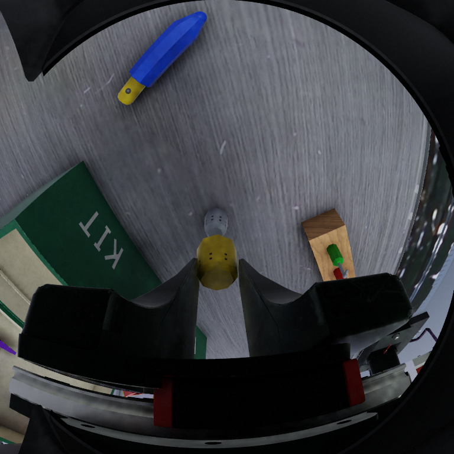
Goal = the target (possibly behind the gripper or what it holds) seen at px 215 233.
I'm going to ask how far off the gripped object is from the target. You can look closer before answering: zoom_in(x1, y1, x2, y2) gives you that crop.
zoom_in(150, 200, 250, 300)
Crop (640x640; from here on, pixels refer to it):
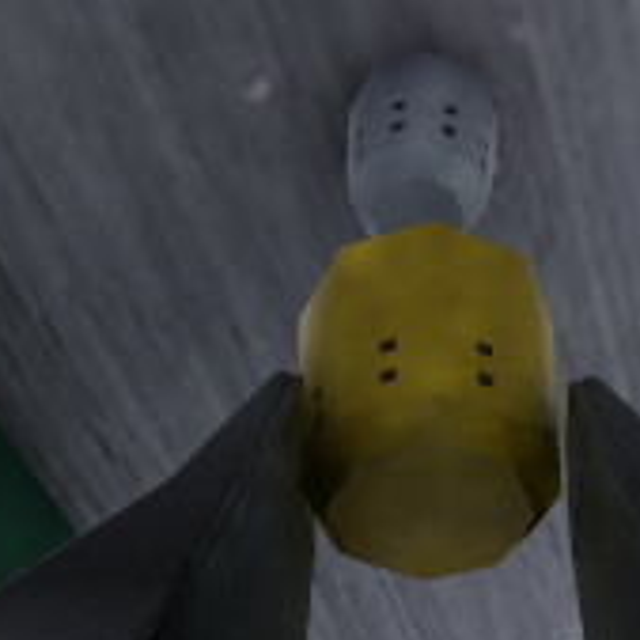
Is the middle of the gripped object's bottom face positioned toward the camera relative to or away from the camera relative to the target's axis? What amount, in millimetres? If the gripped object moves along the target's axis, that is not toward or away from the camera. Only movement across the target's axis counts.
0.0 mm
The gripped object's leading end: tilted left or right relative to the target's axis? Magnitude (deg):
left, 3°
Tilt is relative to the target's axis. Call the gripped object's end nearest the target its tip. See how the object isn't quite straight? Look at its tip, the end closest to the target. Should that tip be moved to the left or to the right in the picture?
Right
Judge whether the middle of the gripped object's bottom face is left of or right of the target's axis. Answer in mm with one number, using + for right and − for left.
1.9
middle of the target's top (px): (416, 215)
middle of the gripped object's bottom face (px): (426, 321)
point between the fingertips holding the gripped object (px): (427, 366)
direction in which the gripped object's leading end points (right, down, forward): [-0.05, -0.56, 0.83]
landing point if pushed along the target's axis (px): (432, 216)
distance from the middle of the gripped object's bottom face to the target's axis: 1.9 mm
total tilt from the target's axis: 4°
